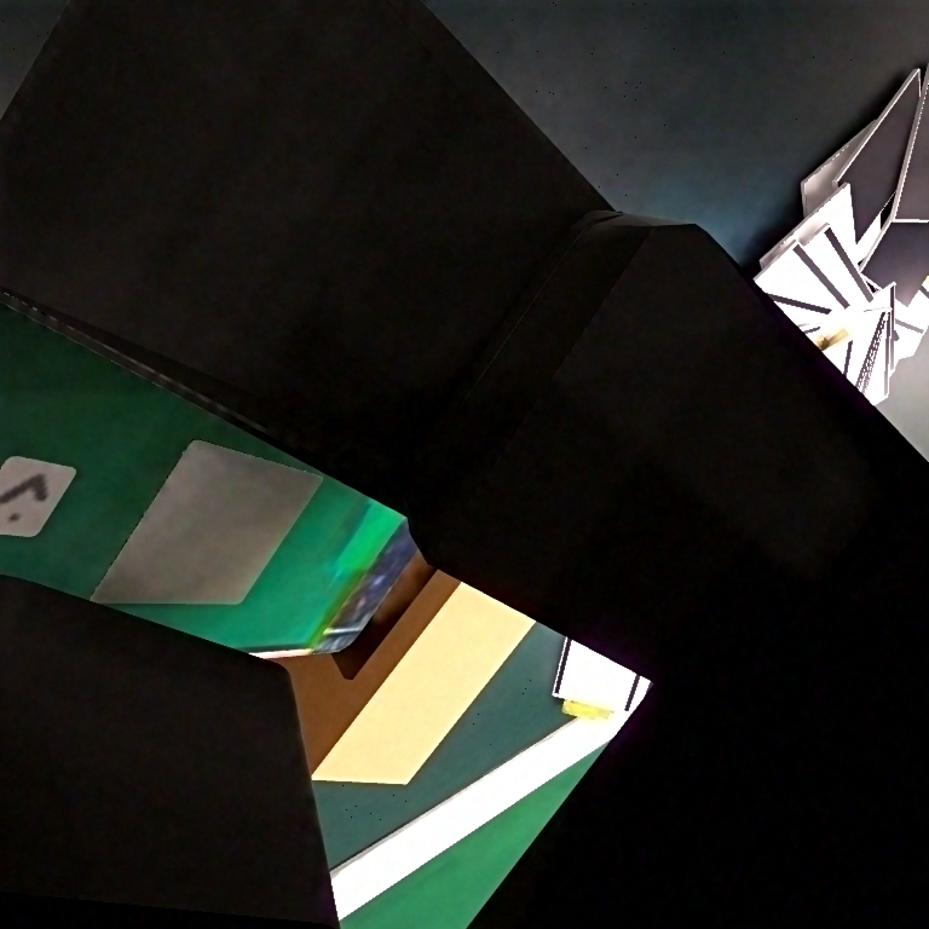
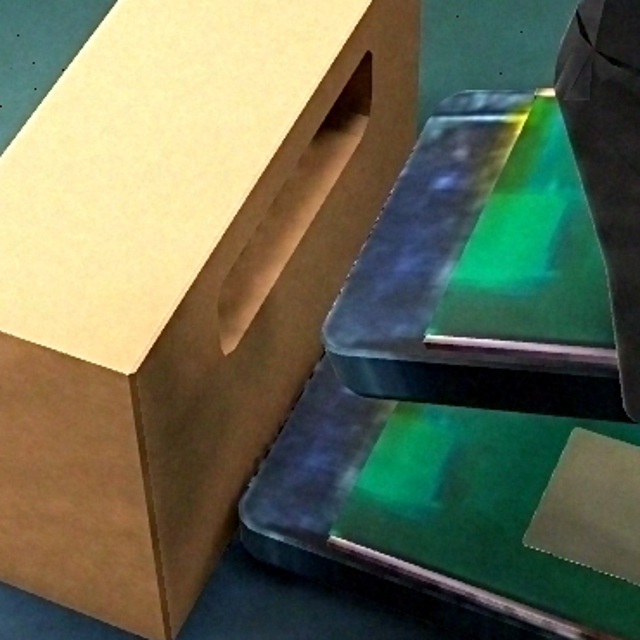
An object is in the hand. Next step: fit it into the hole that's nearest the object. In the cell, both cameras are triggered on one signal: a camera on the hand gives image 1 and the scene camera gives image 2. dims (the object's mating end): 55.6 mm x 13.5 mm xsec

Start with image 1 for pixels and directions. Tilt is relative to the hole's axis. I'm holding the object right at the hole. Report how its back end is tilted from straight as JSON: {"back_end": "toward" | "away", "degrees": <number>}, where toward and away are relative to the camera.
{"back_end": "toward", "degrees": 16}

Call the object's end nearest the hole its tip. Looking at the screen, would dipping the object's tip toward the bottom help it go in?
Yes

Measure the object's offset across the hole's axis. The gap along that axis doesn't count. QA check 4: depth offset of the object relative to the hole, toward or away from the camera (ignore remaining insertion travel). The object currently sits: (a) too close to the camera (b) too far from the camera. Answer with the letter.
a

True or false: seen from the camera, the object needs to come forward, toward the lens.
False

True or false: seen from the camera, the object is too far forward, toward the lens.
True

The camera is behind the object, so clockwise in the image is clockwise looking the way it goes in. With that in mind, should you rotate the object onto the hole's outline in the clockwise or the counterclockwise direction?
Rotate it in the clockwise direction.

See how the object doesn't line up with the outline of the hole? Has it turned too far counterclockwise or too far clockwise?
counterclockwise

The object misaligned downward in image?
No

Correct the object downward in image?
Yes

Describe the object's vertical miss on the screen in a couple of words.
Too far up
